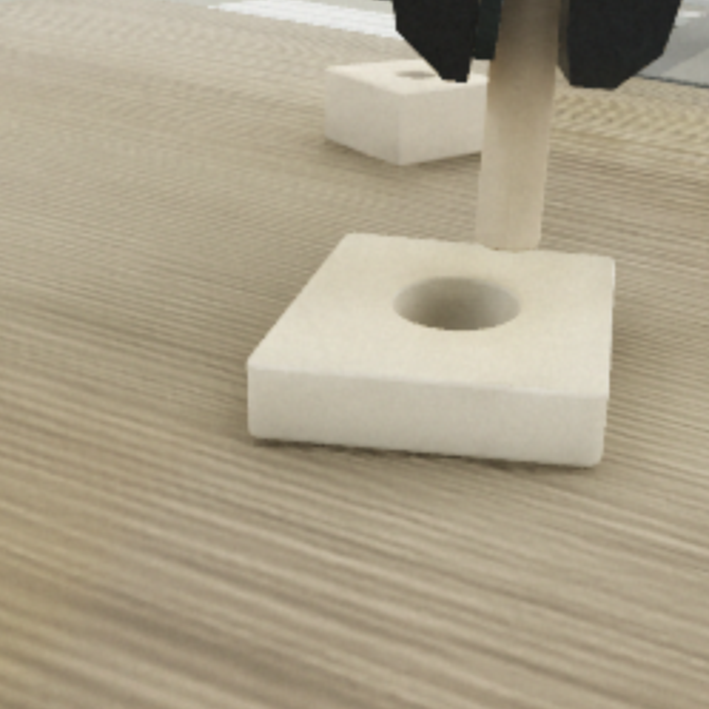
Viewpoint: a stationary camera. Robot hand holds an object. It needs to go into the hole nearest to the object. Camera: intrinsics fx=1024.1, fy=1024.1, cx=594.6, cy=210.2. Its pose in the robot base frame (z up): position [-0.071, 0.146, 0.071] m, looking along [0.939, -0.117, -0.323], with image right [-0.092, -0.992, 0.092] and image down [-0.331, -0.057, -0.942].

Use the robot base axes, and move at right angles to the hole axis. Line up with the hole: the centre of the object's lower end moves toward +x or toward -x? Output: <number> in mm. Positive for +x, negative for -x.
-1.8
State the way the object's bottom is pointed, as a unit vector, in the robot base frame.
[-0.06, 0.02, -1.00]
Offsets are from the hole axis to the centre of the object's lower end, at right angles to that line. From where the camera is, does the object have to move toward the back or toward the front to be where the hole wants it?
front
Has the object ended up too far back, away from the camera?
Yes
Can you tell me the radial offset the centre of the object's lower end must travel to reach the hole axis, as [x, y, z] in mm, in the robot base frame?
[-1.8, 6.4, 0.0]
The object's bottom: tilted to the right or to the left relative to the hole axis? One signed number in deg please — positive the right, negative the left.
-1.2
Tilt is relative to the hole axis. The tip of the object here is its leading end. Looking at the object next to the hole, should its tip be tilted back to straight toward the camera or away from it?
Its tip should be tilted back away from the camera.
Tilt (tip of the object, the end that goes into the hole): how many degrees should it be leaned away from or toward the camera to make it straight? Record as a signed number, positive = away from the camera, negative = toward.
3.5°
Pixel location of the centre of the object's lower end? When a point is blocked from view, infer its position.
[506, 243]
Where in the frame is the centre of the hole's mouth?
[457, 300]
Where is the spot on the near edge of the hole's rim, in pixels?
[453, 328]
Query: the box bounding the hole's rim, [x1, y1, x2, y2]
[392, 275, 520, 328]
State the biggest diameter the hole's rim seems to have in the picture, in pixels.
128
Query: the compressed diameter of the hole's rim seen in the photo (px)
53
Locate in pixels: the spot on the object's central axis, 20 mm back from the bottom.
[519, 100]
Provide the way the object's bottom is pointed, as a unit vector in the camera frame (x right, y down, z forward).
[-0.11, 0.96, 0.26]
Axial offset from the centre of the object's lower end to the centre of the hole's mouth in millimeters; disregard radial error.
8.2 mm
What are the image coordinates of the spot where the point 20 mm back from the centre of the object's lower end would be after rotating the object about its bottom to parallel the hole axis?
[516, 102]
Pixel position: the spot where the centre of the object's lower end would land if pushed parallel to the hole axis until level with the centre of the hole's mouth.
[503, 297]
